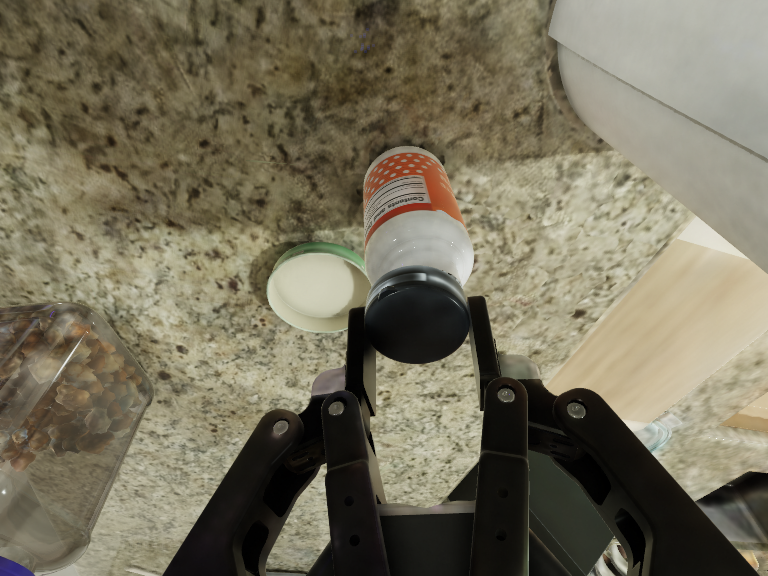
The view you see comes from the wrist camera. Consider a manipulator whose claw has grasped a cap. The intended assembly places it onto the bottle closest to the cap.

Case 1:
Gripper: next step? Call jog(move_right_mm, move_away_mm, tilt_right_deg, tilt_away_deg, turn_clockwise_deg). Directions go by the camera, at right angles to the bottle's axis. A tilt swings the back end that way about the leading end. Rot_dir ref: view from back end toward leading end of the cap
jog(4.5, 2.2, 4, 5, 0)
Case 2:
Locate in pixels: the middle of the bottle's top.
(425, 298)
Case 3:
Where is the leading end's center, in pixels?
(415, 306)
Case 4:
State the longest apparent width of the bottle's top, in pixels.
76
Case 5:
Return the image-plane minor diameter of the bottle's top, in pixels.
56
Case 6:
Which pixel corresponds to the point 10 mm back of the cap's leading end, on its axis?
(416, 322)
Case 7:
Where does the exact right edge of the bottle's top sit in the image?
(463, 292)
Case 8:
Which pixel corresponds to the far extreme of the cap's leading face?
(421, 341)
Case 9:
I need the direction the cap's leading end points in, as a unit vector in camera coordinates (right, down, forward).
[0.04, -0.60, 0.80]
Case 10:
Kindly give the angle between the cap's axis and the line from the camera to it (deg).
39
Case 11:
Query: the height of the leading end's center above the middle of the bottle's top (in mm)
5.8
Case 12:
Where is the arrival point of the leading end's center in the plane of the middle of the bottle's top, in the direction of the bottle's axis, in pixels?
(414, 296)
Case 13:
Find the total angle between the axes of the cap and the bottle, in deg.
6
